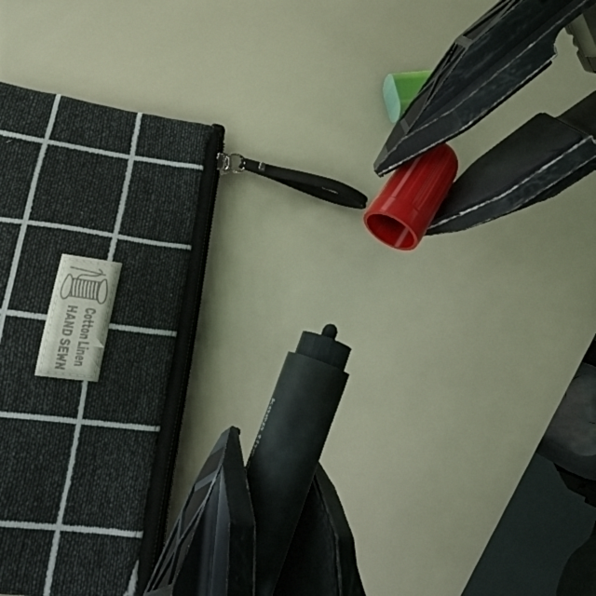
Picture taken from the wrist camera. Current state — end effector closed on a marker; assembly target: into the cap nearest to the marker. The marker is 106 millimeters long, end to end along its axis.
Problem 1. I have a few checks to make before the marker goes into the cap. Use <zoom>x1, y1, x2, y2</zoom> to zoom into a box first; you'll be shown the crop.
<zoom>70, 120, 440, 490</zoom>
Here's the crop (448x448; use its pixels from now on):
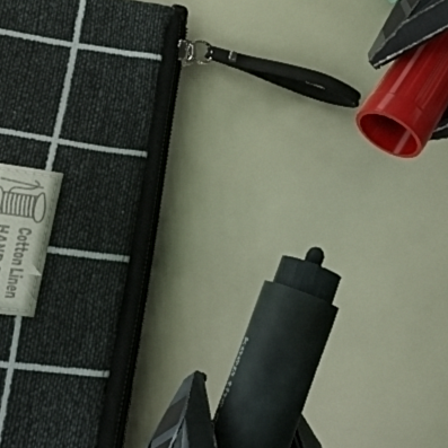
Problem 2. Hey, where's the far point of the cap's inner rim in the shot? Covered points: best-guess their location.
[380, 147]
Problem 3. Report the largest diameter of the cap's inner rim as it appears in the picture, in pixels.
64
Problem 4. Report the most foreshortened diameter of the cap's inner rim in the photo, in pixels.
30
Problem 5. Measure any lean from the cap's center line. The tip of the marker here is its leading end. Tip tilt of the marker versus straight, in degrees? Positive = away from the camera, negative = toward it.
-3.2°
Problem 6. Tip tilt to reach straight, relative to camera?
3.2° away from the camera.
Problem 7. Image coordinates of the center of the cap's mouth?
[387, 134]
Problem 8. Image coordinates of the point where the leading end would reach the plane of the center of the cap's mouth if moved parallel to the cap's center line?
[389, 134]
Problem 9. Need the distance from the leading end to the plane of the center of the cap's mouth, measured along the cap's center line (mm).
35.4
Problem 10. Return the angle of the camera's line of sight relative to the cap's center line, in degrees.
62.6
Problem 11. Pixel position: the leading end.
[318, 247]
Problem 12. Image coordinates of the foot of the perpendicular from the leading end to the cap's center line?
[317, 246]
